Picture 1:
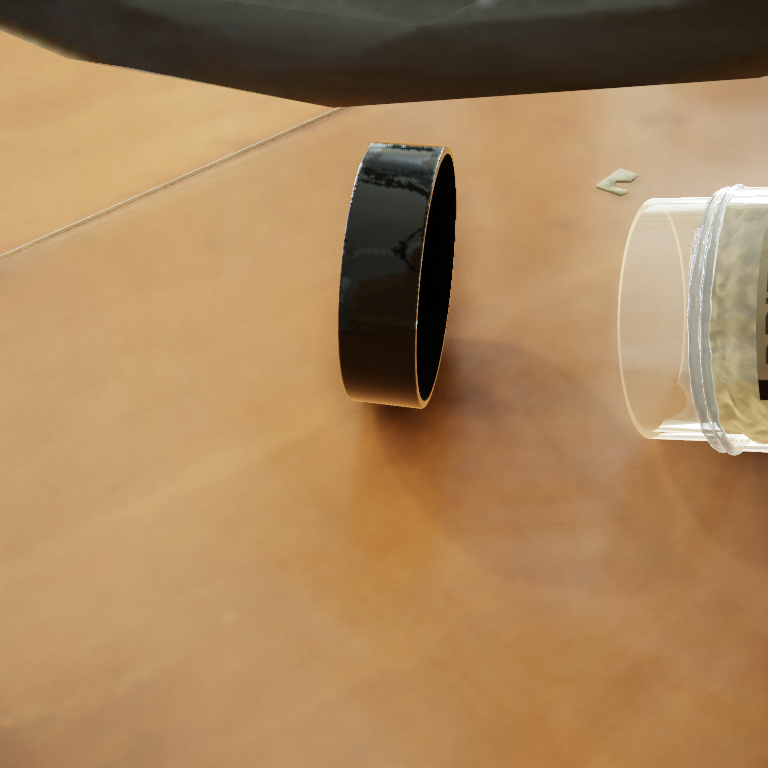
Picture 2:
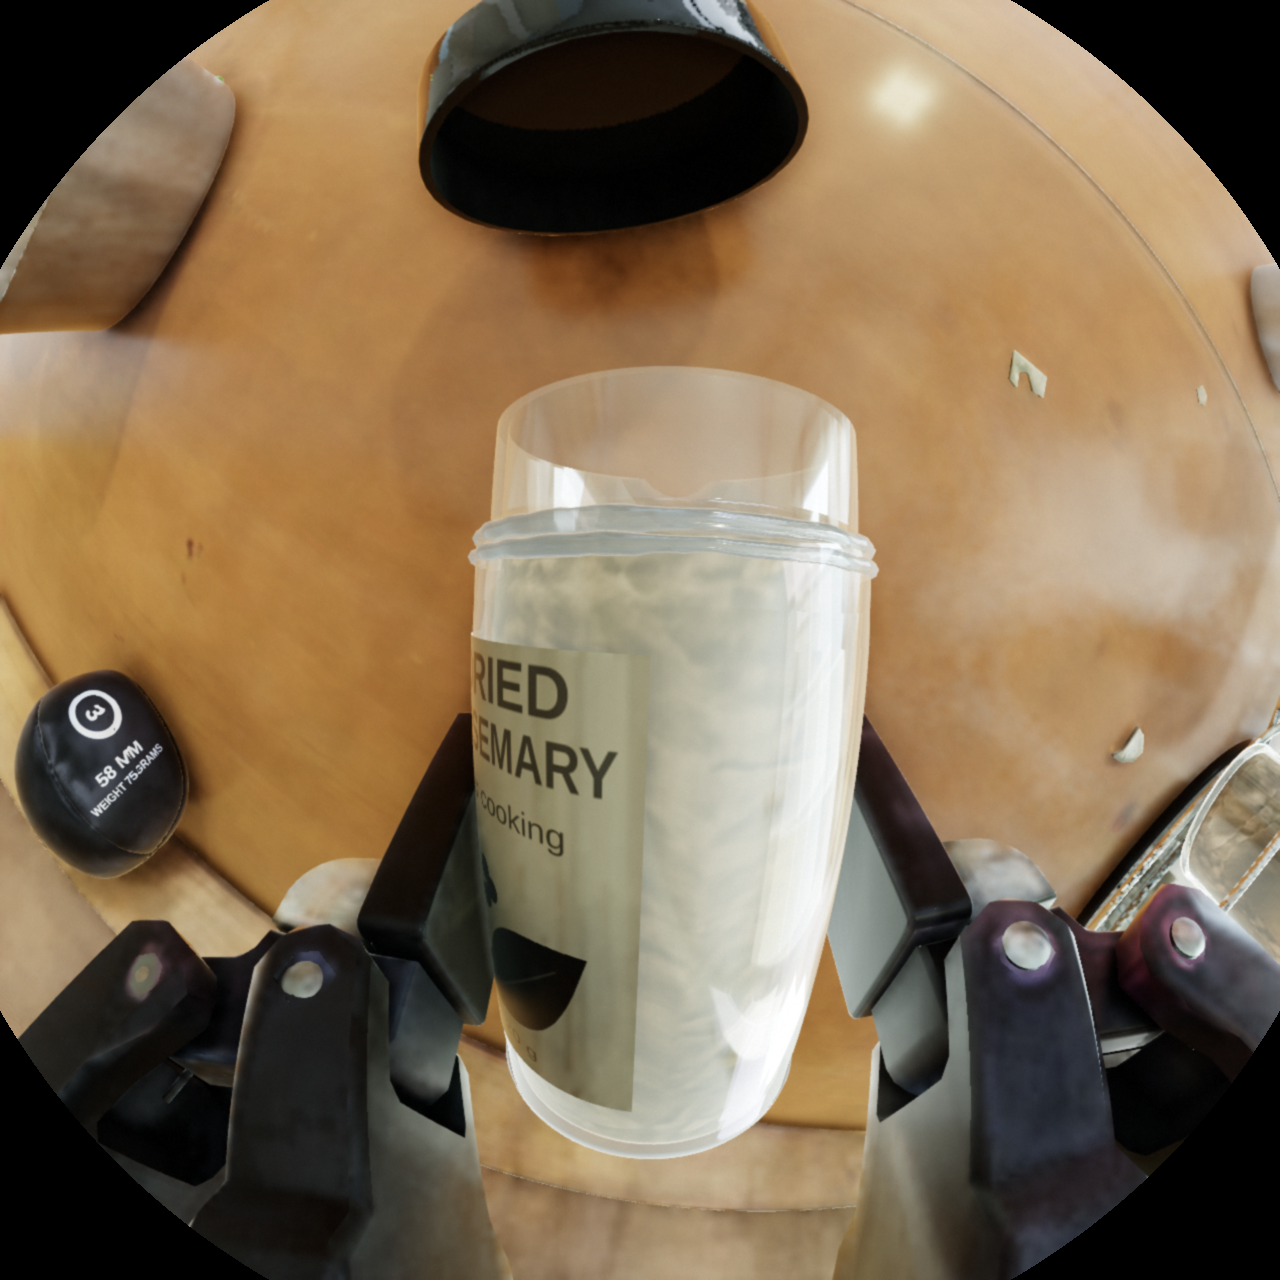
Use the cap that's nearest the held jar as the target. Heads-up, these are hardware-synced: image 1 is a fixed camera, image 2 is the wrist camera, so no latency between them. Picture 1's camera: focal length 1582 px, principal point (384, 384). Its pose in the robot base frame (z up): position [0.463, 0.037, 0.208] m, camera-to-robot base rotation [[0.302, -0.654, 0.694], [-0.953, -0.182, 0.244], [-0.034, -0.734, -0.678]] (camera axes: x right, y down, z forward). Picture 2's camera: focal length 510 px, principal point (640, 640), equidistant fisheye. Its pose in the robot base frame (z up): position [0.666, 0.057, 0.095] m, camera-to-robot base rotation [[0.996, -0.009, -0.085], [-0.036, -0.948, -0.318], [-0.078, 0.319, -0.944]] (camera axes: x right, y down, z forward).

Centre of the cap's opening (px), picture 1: (437, 278)
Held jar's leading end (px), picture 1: (653, 319)
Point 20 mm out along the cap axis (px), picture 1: (556, 289)
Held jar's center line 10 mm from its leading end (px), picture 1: (713, 319)
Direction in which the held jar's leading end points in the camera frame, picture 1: [-0.90, -0.03, 0.44]
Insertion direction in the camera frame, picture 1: [-0.98, -0.10, 0.15]
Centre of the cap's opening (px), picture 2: (617, 154)
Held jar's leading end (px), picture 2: (676, 442)
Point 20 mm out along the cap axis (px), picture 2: (645, 296)
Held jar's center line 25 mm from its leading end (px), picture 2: (669, 663)
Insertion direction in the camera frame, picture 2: [-0.16, -0.94, -0.31]
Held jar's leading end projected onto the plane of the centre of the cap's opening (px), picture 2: (626, 172)
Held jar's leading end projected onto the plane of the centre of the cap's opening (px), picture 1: (437, 298)
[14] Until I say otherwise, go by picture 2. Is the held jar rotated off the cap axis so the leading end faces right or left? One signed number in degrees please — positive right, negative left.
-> 10
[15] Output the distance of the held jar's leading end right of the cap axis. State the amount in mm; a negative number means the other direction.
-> 0.6
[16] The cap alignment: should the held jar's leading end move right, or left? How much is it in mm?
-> 0.6 mm left
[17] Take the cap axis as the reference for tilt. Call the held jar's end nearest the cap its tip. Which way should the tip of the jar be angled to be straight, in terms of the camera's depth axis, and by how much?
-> Toward the camera, 15°
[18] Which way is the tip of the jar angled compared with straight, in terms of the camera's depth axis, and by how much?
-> Away from the camera, 15°
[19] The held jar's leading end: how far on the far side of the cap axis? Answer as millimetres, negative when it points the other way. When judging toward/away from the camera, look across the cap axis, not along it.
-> 4.7
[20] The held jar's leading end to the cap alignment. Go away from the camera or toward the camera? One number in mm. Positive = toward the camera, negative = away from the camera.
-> 4.7
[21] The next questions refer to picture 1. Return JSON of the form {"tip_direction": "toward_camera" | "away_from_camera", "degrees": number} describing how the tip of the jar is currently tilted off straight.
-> {"tip_direction": "away_from_camera", "degrees": 17}
